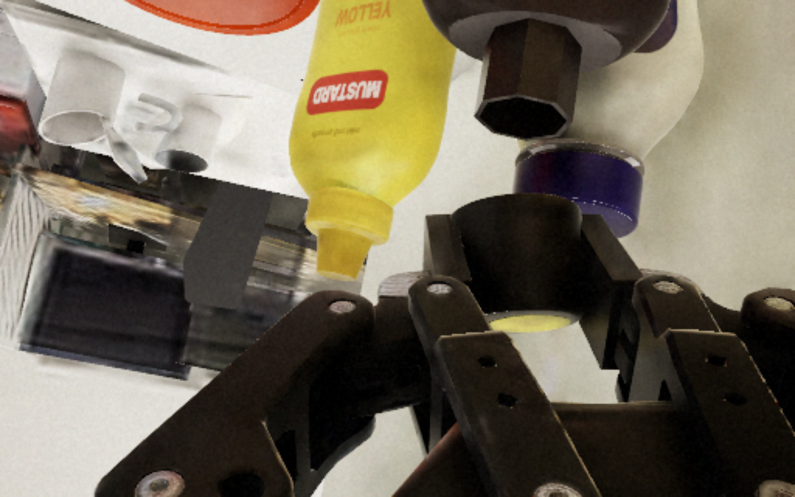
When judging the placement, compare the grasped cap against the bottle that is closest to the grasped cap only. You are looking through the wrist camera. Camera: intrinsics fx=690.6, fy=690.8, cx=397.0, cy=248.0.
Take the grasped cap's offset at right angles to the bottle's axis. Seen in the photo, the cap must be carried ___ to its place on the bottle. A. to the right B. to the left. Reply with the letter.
B

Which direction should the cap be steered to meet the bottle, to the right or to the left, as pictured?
It should be steered to the left.

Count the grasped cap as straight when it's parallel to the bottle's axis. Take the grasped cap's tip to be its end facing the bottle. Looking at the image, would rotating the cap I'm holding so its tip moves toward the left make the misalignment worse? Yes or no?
Yes

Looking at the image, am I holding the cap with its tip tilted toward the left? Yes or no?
Yes

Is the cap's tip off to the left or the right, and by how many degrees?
The left, 11°

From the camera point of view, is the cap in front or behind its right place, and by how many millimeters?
In front, 8.2 mm

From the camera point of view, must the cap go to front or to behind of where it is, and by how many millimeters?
To behind, 8.2 mm

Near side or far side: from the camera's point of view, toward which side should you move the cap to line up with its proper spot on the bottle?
Far side
